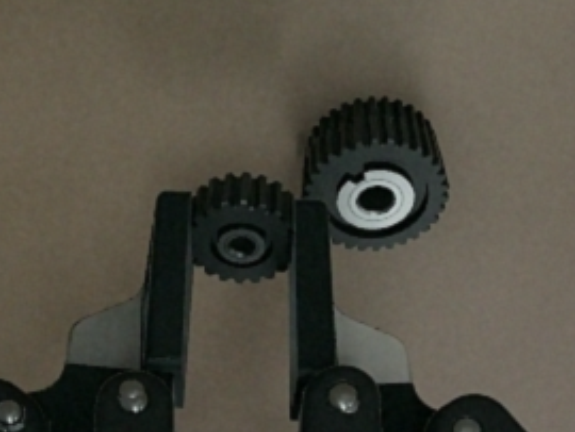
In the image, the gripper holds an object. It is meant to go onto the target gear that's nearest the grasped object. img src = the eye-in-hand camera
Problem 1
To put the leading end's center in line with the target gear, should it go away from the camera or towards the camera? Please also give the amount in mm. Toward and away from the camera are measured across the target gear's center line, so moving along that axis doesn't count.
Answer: 6.9 mm away
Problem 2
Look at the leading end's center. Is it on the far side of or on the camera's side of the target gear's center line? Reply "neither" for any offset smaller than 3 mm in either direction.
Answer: Camera's side
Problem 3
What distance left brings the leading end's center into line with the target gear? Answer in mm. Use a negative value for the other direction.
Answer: -27.6
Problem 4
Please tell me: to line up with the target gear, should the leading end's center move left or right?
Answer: Right
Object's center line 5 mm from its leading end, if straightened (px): [241, 230]
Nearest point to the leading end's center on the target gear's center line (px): [379, 236]
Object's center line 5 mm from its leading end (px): [242, 230]
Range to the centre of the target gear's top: 16.3 cm
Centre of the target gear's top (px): [375, 201]
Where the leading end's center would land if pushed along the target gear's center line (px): [248, 178]
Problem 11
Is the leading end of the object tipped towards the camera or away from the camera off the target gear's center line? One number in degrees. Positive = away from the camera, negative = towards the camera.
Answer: 0
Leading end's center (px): [243, 214]
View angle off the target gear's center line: 41°
